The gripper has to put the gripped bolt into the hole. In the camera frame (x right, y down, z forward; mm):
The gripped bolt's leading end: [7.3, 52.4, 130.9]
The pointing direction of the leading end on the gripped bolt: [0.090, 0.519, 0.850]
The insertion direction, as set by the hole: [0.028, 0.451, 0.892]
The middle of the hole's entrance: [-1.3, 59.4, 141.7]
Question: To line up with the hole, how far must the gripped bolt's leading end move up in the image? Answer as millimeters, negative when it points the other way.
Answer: -1
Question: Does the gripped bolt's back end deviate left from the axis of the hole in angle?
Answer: Yes
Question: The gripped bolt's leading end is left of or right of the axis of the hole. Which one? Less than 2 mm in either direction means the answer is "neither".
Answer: Right
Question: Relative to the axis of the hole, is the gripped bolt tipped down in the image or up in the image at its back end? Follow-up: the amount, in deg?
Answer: Up, 5°
